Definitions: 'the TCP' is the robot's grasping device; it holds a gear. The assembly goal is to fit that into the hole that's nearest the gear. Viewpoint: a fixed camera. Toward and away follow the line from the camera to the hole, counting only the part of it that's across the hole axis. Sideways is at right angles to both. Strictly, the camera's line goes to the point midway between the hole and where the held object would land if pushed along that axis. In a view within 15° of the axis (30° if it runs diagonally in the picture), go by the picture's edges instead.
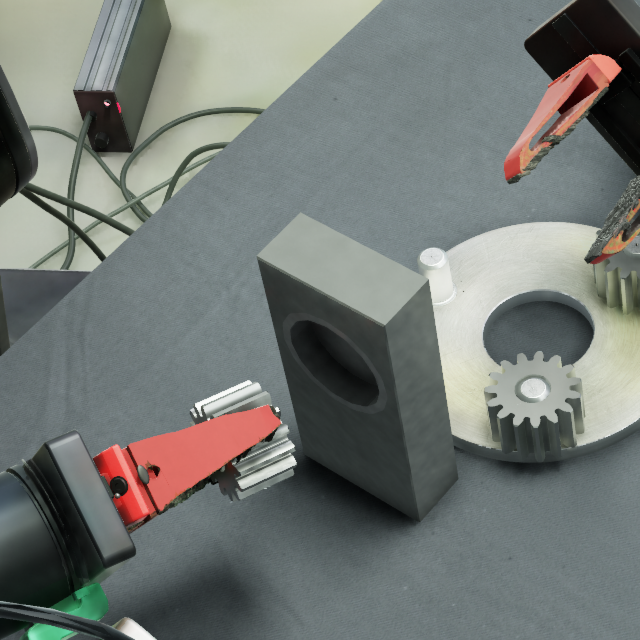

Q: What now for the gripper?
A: Tilt the gear's tail end 21° right, pivoting on its leading end. Then push it straight in.
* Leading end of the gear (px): (269, 428)
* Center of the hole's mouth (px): (334, 363)
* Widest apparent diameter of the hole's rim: 114 px
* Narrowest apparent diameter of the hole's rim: 48 px
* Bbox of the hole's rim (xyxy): [290, 320, 378, 406]
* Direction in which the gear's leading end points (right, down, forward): [0.85, -0.37, 0.37]
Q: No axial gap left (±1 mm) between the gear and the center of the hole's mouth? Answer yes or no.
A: No
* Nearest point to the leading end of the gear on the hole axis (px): (271, 429)
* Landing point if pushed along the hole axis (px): (332, 362)
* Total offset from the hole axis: 1 mm
